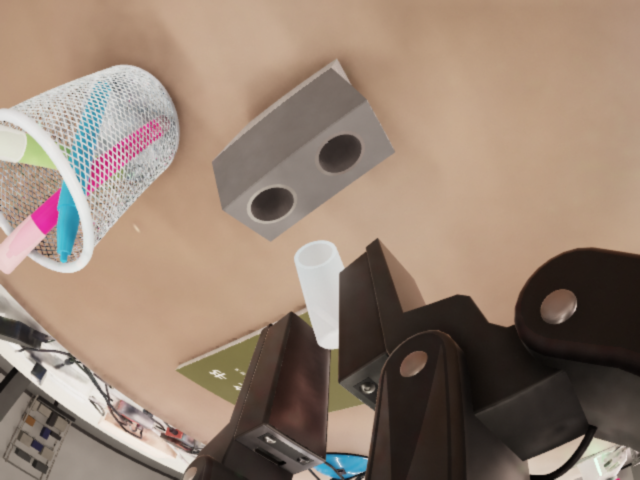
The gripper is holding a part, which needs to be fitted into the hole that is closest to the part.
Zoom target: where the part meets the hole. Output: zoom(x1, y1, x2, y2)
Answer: zoom(200, 170, 390, 360)
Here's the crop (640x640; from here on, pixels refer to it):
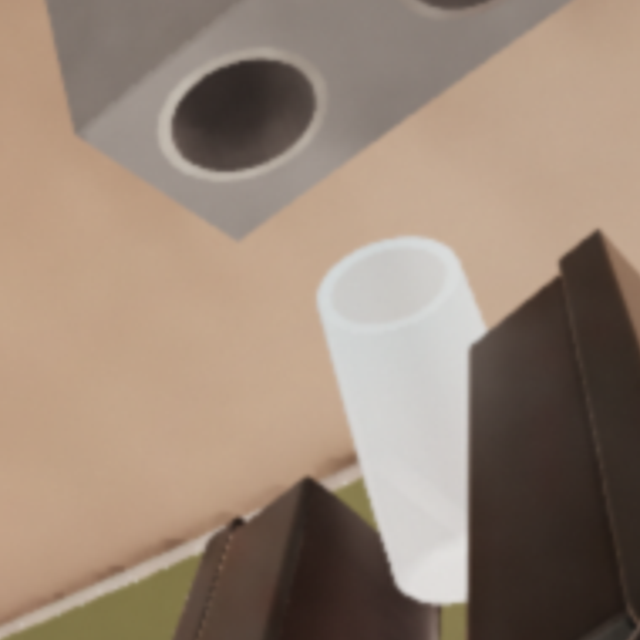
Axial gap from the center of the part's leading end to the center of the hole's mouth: 26.4 mm
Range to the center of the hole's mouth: 12.8 cm
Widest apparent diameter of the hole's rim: 150 px
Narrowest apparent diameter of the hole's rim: 105 px
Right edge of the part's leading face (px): (459, 262)

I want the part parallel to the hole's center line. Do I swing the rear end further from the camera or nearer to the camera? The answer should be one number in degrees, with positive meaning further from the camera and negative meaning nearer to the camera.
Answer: 3

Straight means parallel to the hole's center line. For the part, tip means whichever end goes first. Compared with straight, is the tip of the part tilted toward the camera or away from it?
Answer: The tip is tilted 3° away from the camera.

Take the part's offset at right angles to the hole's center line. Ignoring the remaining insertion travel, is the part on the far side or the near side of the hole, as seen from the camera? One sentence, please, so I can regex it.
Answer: It is on the far side.
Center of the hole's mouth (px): (244, 117)
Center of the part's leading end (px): (389, 287)
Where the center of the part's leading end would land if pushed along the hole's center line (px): (311, 118)
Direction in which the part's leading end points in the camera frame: [-0.26, -0.73, 0.63]
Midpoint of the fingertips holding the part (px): (453, 476)
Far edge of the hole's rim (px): (265, 163)
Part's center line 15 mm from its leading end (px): (429, 406)
